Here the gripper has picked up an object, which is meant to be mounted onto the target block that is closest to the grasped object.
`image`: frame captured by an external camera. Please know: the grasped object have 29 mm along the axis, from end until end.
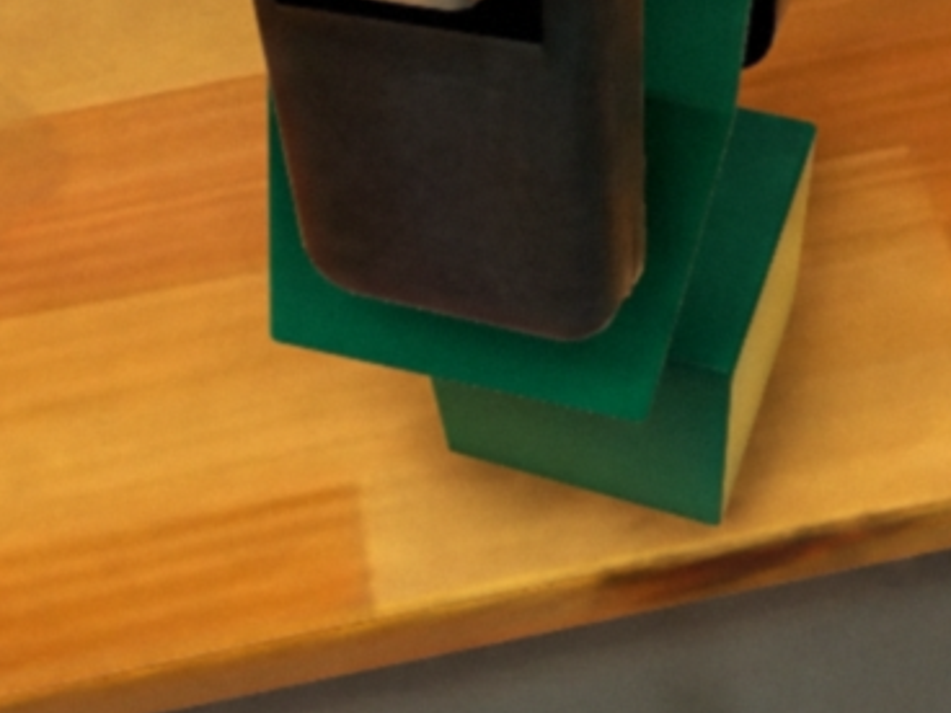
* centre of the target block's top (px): (616, 203)
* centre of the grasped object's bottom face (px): (493, 260)
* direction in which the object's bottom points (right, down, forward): [-0.13, 0.66, 0.74]
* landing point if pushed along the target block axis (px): (502, 313)
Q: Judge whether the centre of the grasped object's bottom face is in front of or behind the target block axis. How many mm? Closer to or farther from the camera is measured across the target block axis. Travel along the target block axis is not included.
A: in front, 10.6 mm
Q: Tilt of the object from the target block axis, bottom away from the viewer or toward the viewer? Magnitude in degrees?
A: toward, 10°
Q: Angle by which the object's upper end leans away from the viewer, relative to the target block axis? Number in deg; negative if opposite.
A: 10
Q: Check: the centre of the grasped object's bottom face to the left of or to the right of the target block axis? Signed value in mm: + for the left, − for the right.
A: 10.9
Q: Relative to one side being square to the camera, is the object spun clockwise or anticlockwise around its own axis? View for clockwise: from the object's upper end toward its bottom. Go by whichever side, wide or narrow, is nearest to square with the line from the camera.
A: clockwise
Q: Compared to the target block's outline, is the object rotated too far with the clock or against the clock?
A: against
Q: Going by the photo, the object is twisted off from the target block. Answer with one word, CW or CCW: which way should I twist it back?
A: CW
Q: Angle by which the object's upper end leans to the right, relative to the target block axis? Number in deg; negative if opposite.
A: 12
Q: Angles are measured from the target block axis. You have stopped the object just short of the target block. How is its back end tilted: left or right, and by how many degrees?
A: Right, 12°
